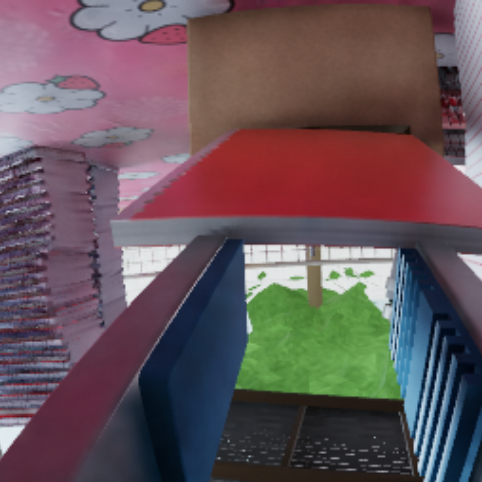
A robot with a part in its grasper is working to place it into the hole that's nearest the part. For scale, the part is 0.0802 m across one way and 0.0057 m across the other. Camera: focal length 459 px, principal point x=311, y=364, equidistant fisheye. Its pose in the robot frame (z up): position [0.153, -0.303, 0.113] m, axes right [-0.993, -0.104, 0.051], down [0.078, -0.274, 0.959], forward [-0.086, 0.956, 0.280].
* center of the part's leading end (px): x=321, y=135
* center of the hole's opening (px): x=317, y=136
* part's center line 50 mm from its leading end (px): x=321, y=155
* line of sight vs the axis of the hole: 12.2°
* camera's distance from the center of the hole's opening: 21.2 cm
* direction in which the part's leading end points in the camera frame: [0.01, -0.59, 0.81]
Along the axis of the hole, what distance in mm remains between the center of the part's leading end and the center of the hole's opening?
Can't tell exactly from nearly end-on: roughly 0 to 13 mm. A side view would help.
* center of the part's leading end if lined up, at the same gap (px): x=317, y=134
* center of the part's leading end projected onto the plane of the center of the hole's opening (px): x=321, y=137
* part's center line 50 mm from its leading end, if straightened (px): x=322, y=105
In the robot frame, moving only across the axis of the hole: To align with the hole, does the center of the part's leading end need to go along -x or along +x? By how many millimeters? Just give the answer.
+x, 2 mm
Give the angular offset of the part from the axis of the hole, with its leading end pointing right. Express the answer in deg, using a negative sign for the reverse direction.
0.2
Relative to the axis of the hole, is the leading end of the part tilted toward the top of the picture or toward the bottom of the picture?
up
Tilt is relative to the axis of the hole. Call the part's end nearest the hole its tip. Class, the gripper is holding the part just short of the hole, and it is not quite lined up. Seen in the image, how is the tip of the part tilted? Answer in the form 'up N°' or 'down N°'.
up 19.9°
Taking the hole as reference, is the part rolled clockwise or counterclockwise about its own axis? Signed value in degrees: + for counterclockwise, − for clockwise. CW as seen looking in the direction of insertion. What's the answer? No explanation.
-4.5
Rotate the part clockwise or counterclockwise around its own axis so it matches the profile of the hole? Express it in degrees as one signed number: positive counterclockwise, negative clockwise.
4.5
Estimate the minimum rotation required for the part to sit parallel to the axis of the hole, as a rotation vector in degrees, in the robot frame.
[20, 2, -1]
